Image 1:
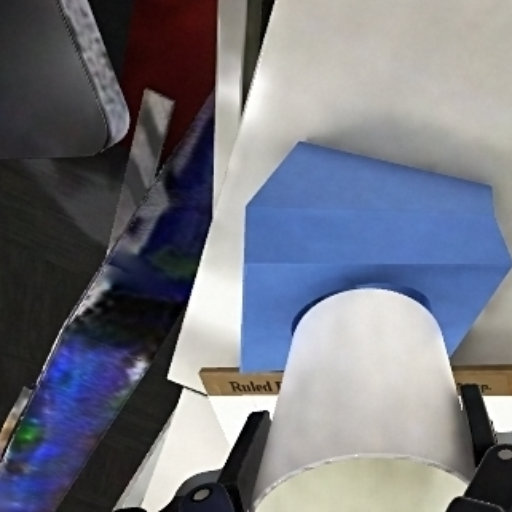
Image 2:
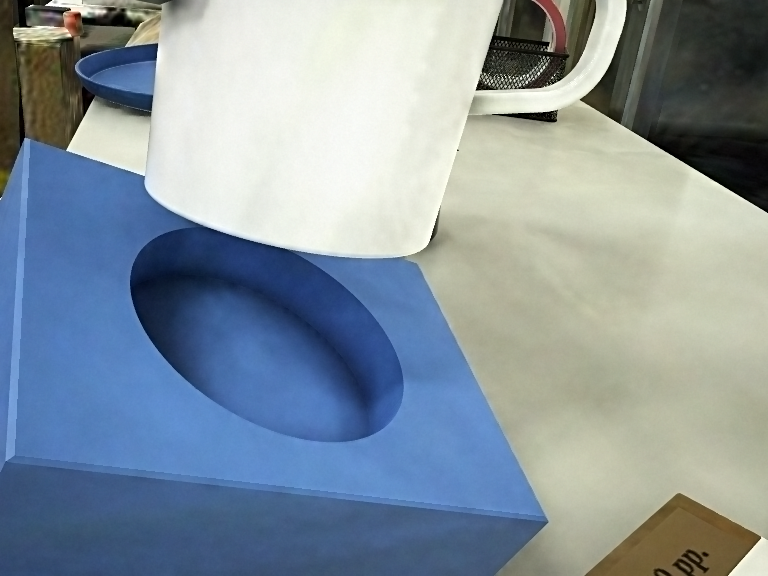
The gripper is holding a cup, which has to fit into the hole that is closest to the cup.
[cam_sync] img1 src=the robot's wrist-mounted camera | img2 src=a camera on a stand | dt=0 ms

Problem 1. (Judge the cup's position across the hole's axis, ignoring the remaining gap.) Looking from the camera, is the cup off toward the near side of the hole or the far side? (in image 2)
Far side

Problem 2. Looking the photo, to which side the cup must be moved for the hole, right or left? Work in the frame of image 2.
Right

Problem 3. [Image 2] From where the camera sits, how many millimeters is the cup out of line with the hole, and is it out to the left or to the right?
11.0 mm, to the left

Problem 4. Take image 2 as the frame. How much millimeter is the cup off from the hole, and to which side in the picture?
11.0 mm to the left

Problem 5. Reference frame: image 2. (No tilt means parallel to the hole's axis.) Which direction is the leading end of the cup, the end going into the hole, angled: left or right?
right

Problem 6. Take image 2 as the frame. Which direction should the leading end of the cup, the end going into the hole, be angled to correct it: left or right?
left

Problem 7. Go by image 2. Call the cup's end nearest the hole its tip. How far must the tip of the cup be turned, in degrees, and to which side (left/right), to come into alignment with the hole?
19.4 degrees, left

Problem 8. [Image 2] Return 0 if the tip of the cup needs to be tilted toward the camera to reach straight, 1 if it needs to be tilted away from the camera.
1

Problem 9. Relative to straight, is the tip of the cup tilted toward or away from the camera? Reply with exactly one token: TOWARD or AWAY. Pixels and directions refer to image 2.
TOWARD
